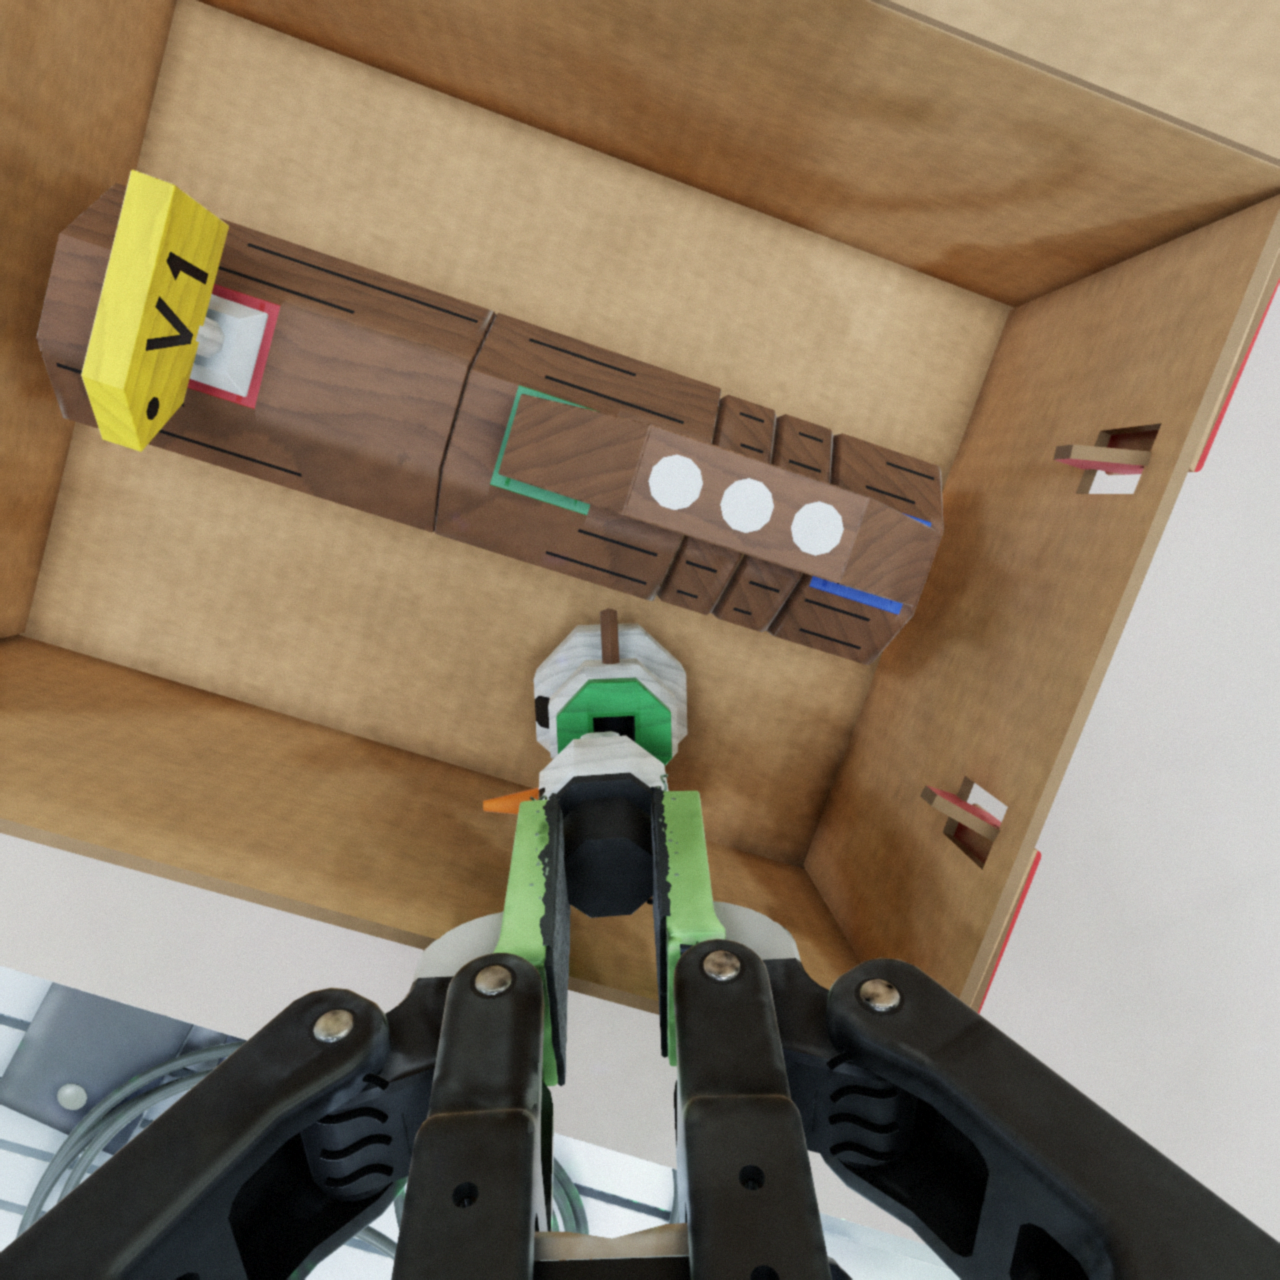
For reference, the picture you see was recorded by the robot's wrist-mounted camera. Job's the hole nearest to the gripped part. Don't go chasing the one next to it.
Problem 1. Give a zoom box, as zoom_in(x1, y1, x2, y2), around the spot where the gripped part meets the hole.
zoom_in(510, 700, 660, 850)
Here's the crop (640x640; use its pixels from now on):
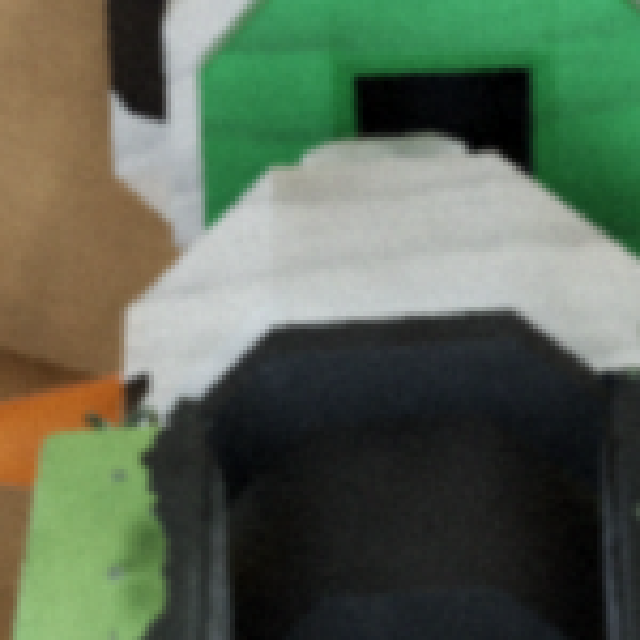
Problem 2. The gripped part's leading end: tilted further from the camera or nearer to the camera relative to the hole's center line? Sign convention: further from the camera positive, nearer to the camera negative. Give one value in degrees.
-17
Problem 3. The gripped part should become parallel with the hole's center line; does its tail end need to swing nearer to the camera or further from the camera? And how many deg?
nearer, 17°
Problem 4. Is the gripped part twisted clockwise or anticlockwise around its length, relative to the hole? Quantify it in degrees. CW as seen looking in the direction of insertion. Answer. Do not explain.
anticlockwise, 1°
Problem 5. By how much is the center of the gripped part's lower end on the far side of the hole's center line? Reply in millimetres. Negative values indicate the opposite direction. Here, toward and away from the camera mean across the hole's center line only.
-1
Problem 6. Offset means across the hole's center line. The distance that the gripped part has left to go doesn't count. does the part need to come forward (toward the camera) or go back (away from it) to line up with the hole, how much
back, 1 mm
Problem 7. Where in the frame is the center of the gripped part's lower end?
[386, 182]
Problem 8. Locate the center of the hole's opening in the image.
[446, 163]
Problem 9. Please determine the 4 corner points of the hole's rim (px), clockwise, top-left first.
[341, 69], [544, 60], [550, 256], [349, 265]
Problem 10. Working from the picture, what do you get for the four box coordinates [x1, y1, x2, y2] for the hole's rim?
[341, 60, 550, 265]
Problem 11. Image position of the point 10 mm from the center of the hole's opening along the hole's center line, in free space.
[452, 217]
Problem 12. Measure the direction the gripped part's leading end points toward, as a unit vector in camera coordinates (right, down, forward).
[-0.07, -0.44, 0.90]
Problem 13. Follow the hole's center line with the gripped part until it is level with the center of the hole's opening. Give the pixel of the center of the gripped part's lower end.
[385, 155]
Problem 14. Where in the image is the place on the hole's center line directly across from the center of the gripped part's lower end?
[449, 191]
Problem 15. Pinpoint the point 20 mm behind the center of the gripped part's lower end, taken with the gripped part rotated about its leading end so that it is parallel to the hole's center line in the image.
[392, 301]
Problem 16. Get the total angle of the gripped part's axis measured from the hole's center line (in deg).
17°
